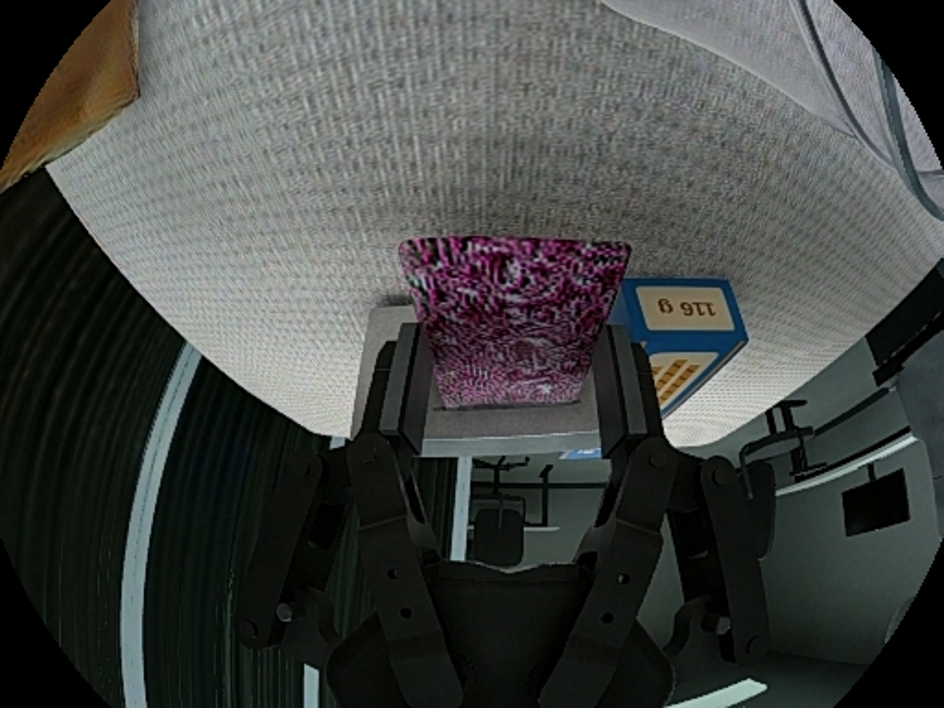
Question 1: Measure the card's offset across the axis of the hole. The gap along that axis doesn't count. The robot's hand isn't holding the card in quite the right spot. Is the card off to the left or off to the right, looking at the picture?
It's off to the right.
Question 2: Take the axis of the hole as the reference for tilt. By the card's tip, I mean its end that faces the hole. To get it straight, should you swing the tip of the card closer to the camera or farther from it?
farther
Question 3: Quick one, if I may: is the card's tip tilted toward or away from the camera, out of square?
Toward
